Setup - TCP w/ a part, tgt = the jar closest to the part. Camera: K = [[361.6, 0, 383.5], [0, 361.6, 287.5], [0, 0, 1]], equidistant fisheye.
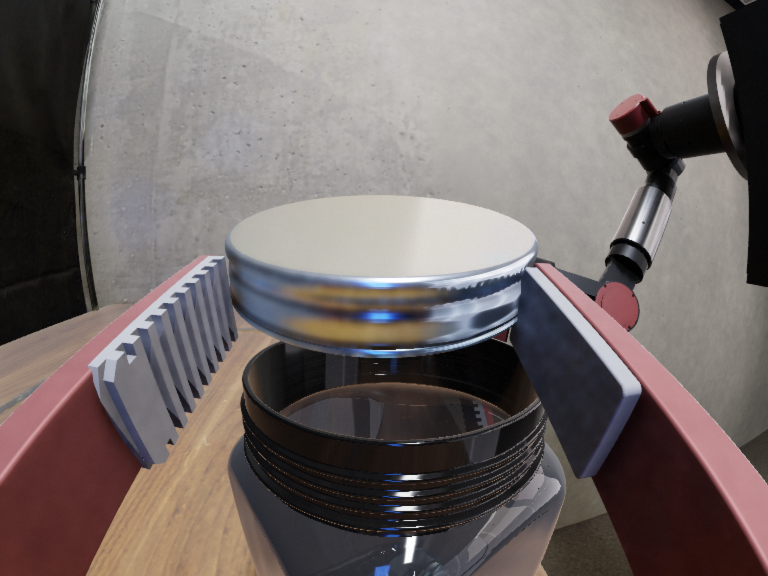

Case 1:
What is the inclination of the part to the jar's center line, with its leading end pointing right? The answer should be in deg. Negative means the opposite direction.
0

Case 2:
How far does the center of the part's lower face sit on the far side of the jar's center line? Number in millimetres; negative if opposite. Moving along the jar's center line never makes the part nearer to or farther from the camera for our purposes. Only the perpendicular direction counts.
14.6

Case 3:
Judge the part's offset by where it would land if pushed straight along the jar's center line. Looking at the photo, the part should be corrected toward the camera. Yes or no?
Yes

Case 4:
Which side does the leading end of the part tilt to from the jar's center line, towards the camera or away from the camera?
Away
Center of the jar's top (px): [395, 361]
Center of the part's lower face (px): [383, 274]
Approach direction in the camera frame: [-0.01, 0.99, 0.15]
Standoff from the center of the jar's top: 20.4 mm
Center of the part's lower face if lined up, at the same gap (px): [397, 281]
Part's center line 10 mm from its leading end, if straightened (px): [383, 239]
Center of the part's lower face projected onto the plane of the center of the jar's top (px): [382, 344]
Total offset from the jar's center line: 15.1 mm
